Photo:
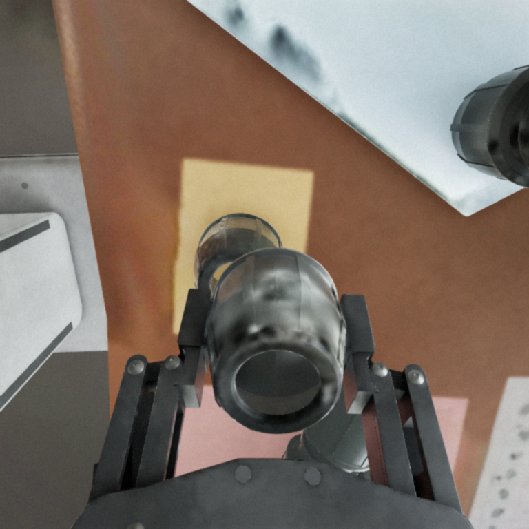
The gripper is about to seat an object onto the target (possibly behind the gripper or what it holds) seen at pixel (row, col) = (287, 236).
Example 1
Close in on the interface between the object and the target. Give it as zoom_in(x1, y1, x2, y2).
zoom_in(160, 210, 380, 430)
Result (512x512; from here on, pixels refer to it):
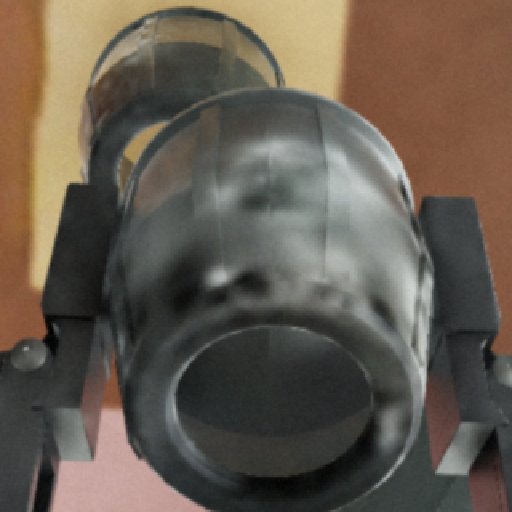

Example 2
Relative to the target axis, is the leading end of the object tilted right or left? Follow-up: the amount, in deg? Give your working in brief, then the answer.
Leading end at (267, 221)
30 mm back along its center line: (270, 332)
If it were straight, that would be at (278, 322)
The difference has a component of 6.8 px left
At about 7.66 px/mm, that's 6.8 / 7.66 = 0.9 mm
Its rear end leans asin(0.9 / 30) = 2° that way, so its leading end points right
Answer: right, 2°

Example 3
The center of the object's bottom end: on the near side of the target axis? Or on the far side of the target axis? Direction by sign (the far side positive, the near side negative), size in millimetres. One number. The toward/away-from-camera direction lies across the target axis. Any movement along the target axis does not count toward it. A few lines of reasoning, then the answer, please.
Leading end at (267, 221), target at (178, 181)
Gap along the axis ≈ 23.6 mm
Pushed straight on, it lands at (261, 166)
Its miss has a component of 15.8 px to the near side
Scale that way ≈ 4.96 px/mm
Offset = 15.8 / 4.96 = 3.2 mm
Answer: -3.2

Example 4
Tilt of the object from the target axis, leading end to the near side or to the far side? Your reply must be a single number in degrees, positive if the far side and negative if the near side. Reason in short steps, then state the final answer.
If it were straight, the object would be seen about 26° from end-on
It's seen about 29° from end-on
Its rear end leans 29 - 26 = 3° to the far side, so its leading end points to the near side
Answer: -3

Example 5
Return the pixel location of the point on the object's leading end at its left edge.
(122, 218)

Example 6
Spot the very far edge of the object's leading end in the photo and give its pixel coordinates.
(263, 342)

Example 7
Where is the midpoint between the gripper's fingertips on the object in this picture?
(269, 246)
